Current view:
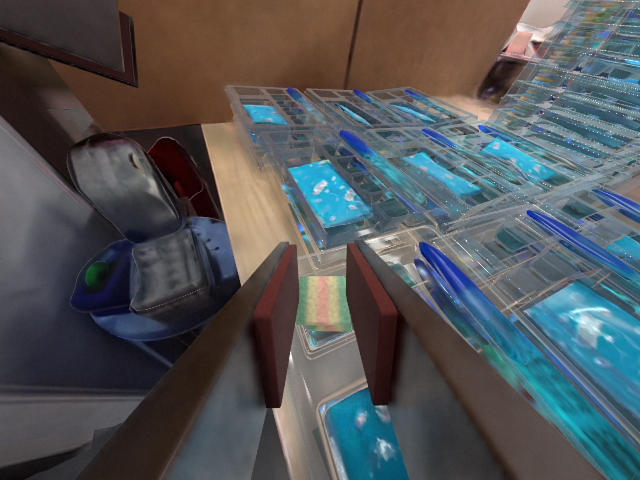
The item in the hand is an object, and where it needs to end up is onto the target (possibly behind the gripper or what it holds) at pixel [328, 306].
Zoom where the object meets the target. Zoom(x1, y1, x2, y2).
zoom(230, 250, 350, 370)
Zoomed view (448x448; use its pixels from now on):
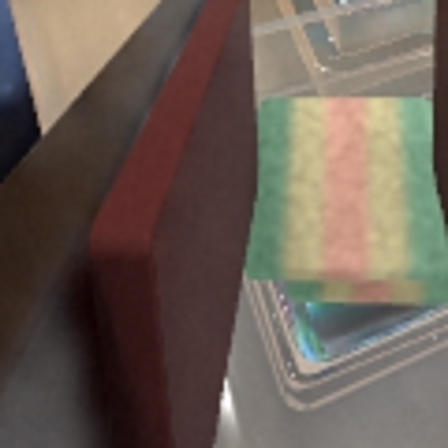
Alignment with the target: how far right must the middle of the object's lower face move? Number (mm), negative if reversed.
3.5
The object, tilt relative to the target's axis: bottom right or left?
right
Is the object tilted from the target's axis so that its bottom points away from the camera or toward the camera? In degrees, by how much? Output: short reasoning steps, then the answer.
Bottom at (346, 187)
10 mm back along its center line: (346, 133)
If it were straight, that would be at (357, 148)
The difference has a component of 10.7 px away from the camera
At about 9.02 px/mm, that's 10.7 / 9.02 = 1.2 mm
Its upper end leans asin(1.2 / 10) = 7° that way, so its bottom points toward the camera
Answer: toward, 7 degrees
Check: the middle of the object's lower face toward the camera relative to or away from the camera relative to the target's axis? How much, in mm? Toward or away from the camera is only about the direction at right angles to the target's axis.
toward, 4.4 mm
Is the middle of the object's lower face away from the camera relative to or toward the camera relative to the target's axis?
toward
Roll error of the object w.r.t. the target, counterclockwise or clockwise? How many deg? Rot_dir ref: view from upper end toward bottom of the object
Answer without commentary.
clockwise, 1 degree
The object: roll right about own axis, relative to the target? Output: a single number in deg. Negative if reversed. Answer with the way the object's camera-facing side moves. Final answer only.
-1
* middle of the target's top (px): (369, 209)
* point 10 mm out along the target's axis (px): (381, 178)
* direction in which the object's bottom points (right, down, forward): [0.01, 0.76, 0.65]
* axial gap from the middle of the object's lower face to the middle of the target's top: 14.1 mm
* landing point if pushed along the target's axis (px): (333, 231)
